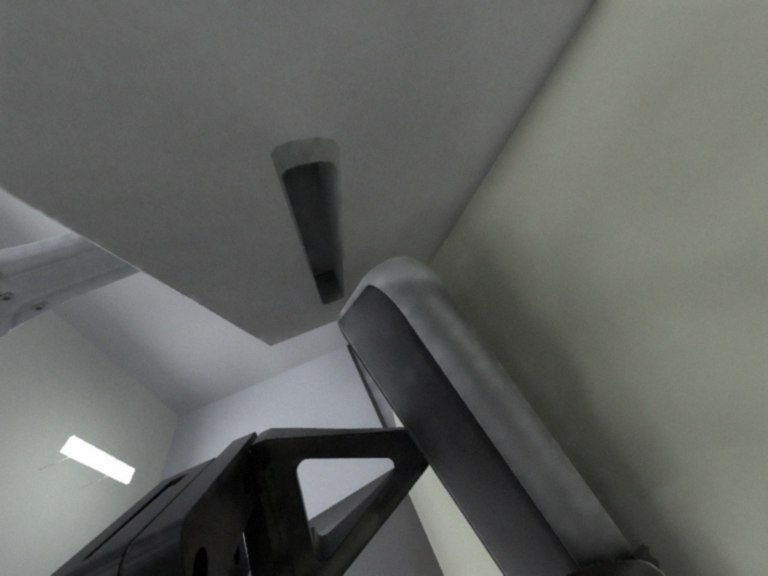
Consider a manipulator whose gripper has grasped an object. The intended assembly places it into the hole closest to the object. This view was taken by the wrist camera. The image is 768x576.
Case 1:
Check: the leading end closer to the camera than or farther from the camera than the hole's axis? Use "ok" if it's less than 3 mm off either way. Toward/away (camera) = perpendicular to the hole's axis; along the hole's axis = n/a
ok
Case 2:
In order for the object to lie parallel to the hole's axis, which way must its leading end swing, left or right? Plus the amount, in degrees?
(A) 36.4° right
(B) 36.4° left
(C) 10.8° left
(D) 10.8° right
D
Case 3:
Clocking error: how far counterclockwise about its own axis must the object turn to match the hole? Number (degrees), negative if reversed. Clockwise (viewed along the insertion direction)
4.4
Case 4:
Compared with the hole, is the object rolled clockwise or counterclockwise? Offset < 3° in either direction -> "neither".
clockwise
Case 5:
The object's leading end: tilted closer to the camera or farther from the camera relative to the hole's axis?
closer
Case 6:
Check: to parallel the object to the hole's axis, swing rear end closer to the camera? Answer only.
yes
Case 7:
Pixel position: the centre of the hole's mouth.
(326,262)
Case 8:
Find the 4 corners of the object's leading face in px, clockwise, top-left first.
(363,269), (401,247), (352,306), (334,318)
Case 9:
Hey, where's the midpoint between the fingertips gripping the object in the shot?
(487,482)
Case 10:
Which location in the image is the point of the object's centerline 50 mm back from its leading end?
(442,422)
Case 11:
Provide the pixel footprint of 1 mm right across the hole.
2.9
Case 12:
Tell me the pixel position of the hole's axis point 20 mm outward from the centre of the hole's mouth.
(347,312)
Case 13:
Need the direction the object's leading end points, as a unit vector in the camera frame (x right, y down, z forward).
[-0.57, -0.82, 0.07]
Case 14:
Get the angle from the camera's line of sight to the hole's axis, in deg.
59.5°
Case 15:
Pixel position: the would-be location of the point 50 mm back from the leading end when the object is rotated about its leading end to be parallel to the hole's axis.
(426,456)
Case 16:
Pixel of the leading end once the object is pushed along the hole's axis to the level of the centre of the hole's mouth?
(340,259)
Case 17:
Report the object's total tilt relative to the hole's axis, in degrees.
17.4°
